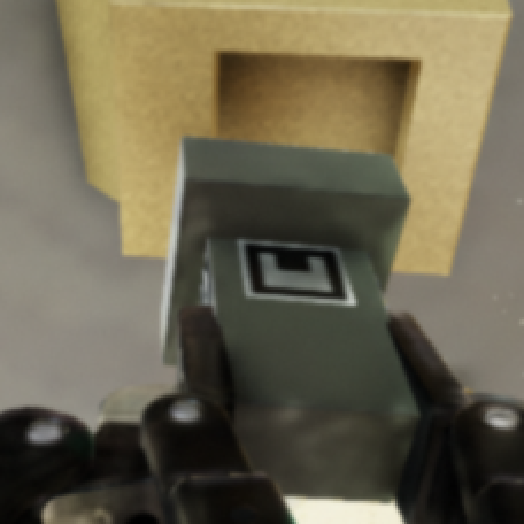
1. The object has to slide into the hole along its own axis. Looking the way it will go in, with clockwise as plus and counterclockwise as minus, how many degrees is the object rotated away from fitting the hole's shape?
+6°

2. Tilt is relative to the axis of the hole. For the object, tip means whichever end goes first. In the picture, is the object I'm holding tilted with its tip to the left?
Yes

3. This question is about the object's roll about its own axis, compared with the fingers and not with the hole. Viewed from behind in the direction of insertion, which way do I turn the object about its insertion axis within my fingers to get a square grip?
Anticlockwise

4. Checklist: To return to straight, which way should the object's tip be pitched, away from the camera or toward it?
The tip should be pitched 5° toward the camera.

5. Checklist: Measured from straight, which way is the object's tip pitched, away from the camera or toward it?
The tip is pitched 5° away from the camera.

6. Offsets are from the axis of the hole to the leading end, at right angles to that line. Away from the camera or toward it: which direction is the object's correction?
Toward the camera.

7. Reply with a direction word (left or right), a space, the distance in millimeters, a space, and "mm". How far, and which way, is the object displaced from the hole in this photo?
left 7.1 mm

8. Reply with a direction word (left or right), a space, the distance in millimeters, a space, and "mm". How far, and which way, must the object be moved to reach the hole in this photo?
right 7.1 mm
